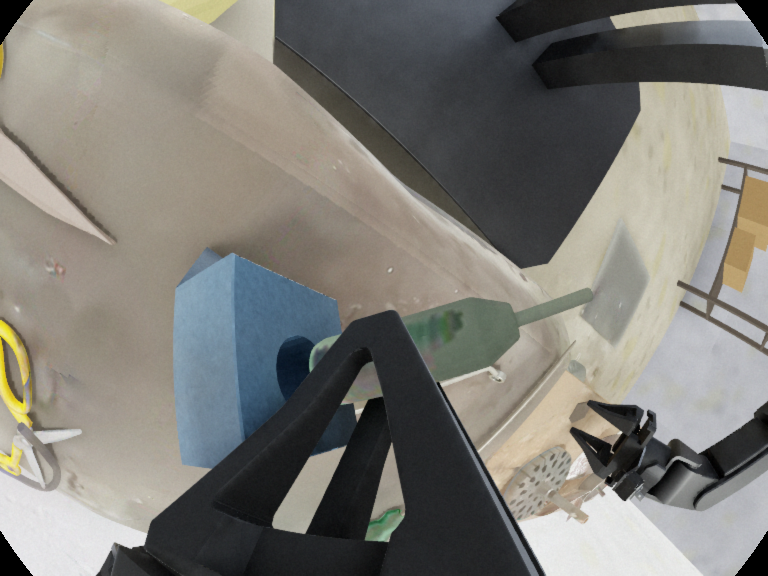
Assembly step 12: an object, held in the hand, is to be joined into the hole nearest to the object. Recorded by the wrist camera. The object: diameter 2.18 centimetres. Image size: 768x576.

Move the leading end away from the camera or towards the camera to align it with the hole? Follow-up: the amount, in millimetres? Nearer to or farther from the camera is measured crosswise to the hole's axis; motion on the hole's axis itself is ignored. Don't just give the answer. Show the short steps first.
Leading end at x=327, y=373, hole at x=305, y=376
Gap along the axis ≈ 1.7 mm
Pushed straight in, it lands at x=322, y=374
Its miss has a component of 17.2 px away from the camera
Scale that way ≈ 1.85 px/mm
Offset = 17.2 / 1.85 = 9.3 mm
Answer: towards, 9.3 mm
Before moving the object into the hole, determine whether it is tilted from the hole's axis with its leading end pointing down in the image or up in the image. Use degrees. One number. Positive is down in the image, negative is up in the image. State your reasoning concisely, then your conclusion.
Leading end at x=327, y=373
50 mm back along its center line: x=482, y=330
If it were straight, that would be at x=482, y=331
The difference has a component of 0.8 px up in the image
At about 3.67 px/mm, that's 0.8 / 3.67 = 0.2 mm
Its back end leans asin(0.2 / 50) = 0° that way
Answer: 0
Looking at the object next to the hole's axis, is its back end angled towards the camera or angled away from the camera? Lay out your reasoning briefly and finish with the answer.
If it were straight, the object would be seen about 57° from end-on
It's seen about 58° from end-on
Its back end leans 58 - 57 = 1° away from the camera, so its leading end points towards the camera
Answer: away
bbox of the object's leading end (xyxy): [307, 342, 343, 404]
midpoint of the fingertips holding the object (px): x=391, y=342
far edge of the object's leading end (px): x=342, y=369
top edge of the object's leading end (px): x=319, y=342
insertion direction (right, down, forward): [-0.89, 0.31, 0.32]
